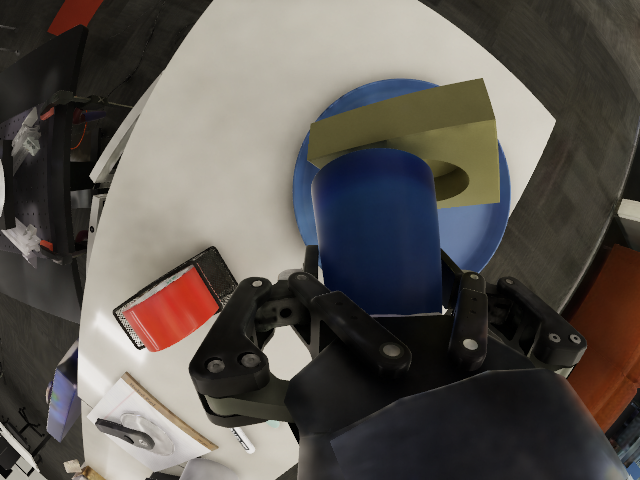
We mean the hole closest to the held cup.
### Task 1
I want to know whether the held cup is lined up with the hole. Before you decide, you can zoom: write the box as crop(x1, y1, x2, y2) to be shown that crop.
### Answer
crop(210, 80, 540, 410)
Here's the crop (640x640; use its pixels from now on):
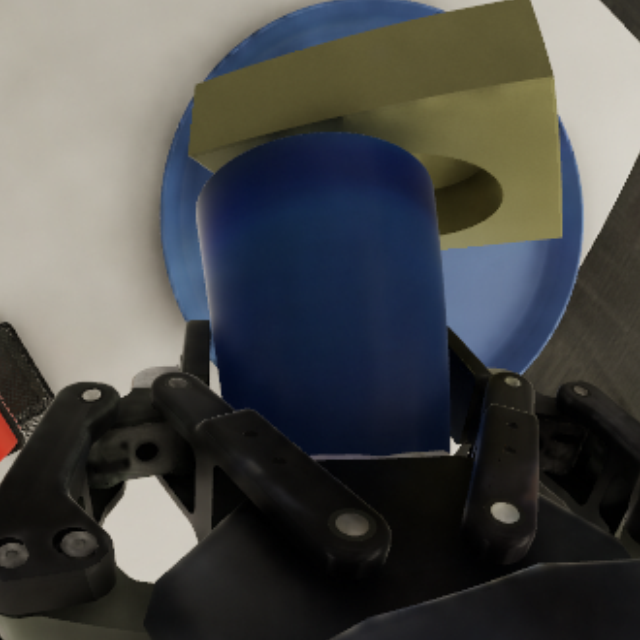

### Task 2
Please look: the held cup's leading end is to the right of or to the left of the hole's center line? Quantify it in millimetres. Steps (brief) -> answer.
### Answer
Leading end at (316, 211), hole at (402, 203)
Gap along the axis ≈ 15.9 mm
Pushed straight in, it lands at (316, 166)
Its miss has a component of 85.2 px to the left
Scale that way ≈ 2.85 px/mm
Offset = 85.2 / 2.85 = 29.9 mm
=> 29.9 mm left

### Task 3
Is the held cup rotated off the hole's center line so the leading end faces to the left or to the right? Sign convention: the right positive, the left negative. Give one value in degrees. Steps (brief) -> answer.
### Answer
Leading end at (316, 211)
50 mm back along its center line: (333, 363)
If it were straight, that would be at (312, 370)
The difference has a component of 23.4 px to the right
At about 3.49 px/mm, that's 23.4 / 3.49 = 6.7 mm
Its tail end leans asin(6.7 / 50) = 8° that way, so its leading end points to the left
=> -8

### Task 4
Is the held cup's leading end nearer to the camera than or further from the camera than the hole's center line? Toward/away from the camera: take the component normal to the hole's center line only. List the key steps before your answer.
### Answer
Leading end at (316, 211), hole at (402, 203)
Gap along the axis ≈ 15.9 mm
Pushed straight in, it lands at (316, 166)
Its miss has a component of 38.1 px nearer to the camera
Scale that way ≈ 1.25 px/mm
Offset = 38.1 / 1.25 = 30.5 mm
=> nearer

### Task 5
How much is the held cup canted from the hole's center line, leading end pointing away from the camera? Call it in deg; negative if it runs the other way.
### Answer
10

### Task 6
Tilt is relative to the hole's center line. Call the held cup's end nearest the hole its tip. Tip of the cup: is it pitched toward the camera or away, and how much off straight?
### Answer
Away, 10°

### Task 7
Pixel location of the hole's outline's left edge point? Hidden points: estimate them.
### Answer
(301, 204)

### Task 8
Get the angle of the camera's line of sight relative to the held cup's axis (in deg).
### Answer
57

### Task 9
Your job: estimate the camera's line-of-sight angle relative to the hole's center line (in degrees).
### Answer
66

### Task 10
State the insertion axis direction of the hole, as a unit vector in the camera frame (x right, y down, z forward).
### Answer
[0.07, -0.97, 0.22]

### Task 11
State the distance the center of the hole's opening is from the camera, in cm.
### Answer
20.8 cm

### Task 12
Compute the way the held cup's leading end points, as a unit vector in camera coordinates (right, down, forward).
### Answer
[-0.02, -0.92, 0.40]

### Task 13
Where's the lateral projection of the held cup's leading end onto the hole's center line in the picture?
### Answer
(404, 243)
